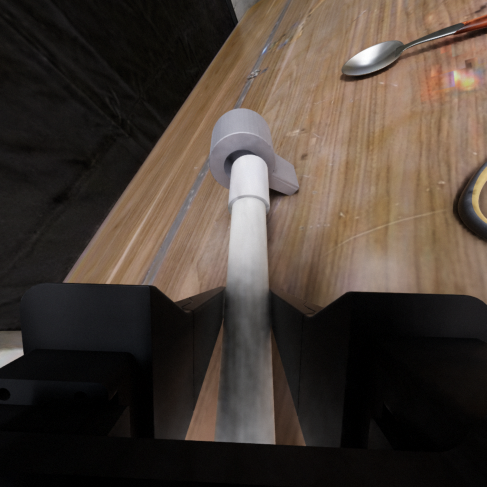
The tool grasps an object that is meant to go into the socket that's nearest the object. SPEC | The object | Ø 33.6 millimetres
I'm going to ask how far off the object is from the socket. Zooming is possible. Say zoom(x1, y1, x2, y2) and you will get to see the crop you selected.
zoom(110, 100, 340, 330)
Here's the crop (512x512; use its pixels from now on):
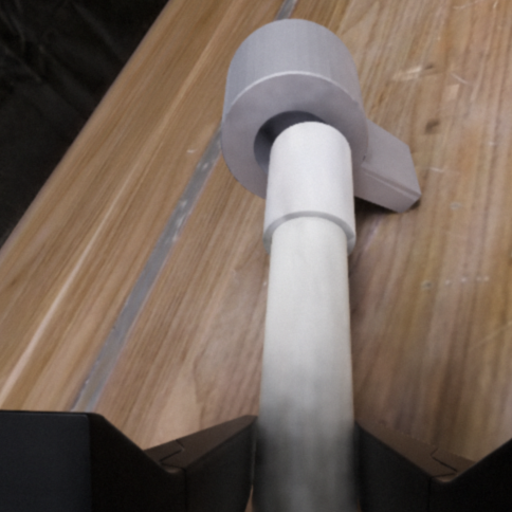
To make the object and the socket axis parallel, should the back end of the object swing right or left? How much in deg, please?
right, 3°
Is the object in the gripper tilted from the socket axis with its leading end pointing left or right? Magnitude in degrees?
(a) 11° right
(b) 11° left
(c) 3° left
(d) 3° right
d
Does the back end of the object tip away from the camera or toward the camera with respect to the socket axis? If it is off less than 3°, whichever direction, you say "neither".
neither
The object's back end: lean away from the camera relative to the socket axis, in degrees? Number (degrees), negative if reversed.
1
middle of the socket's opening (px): [294, 150]
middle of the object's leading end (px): [310, 159]
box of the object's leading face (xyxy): [270, 121, 350, 190]
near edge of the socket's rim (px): [291, 110]
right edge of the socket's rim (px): [335, 147]
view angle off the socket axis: 37°
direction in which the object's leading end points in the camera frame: [0.03, -0.89, 0.45]
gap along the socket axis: 6.1 mm
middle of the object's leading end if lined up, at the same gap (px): [295, 160]
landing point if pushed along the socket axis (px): [309, 149]
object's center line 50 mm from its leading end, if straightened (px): [316, 255]
